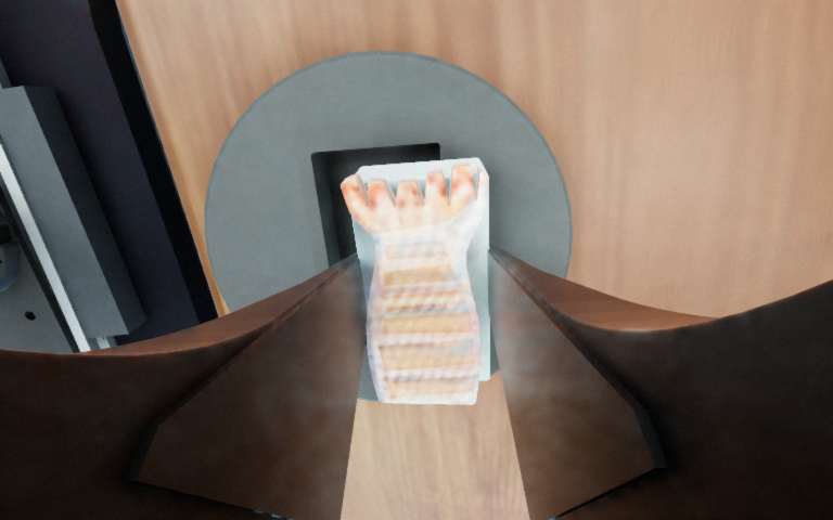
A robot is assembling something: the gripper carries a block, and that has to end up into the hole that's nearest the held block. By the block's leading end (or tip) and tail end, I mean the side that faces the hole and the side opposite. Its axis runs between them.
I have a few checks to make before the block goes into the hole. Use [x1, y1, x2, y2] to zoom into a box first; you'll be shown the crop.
[250, 100, 620, 470]
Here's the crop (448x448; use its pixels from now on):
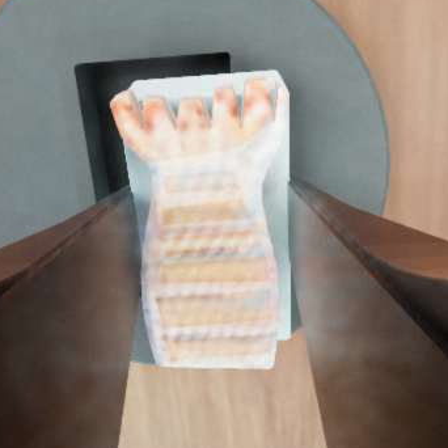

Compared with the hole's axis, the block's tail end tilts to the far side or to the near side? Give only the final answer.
Far side

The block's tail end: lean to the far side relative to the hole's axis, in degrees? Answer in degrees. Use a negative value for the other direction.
5
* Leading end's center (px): (214, 195)
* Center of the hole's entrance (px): (165, 187)
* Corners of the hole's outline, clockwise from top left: (73, 63), (230, 51), (243, 292), (111, 298)
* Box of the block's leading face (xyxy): [132, 68, 282, 297]
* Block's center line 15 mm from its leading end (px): (213, 221)
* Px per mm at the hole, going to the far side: 3.2
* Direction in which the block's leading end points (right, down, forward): [0.04, -0.42, 0.91]
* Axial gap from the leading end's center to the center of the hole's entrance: 5.6 mm
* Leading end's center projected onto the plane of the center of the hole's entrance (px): (214, 188)
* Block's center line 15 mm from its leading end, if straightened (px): (213, 216)
